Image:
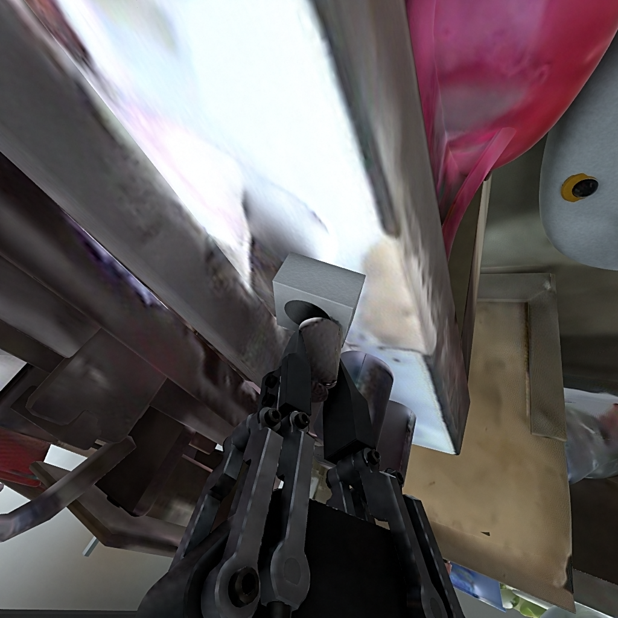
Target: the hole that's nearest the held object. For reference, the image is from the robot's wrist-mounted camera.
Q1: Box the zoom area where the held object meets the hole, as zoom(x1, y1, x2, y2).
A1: zoom(240, 250, 390, 400)
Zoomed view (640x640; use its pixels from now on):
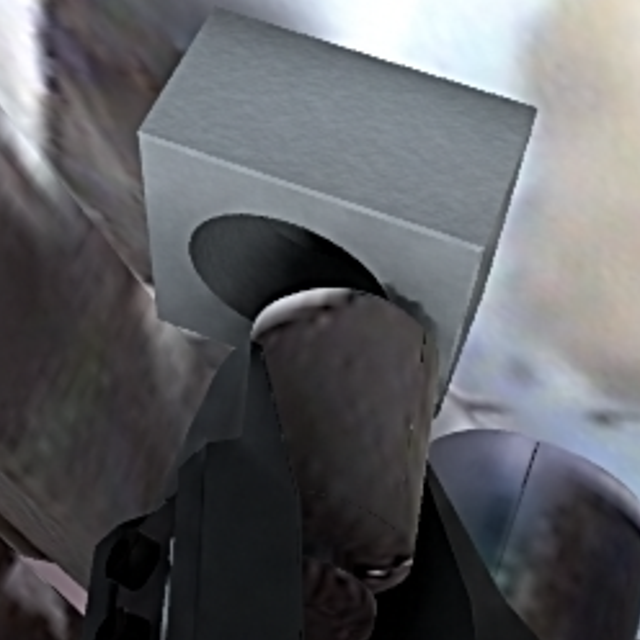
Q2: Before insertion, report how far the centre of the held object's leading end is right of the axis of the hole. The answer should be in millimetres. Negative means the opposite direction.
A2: 10.9
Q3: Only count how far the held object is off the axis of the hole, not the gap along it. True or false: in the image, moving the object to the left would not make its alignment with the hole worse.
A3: True
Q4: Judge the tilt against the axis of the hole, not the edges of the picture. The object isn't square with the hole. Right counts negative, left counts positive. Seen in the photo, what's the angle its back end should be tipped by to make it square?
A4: 8.5°
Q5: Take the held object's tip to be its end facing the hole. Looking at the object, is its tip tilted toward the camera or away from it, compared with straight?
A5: away
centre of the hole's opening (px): [288, 283]
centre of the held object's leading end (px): [347, 337]
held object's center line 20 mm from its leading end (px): [322, 455]
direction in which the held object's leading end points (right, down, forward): [0.19, -0.72, 0.66]
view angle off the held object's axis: 51.8°
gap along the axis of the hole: 4.7 mm
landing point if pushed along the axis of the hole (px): [359, 311]
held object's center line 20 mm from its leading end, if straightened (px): [295, 457]
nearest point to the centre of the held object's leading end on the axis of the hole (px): [275, 309]
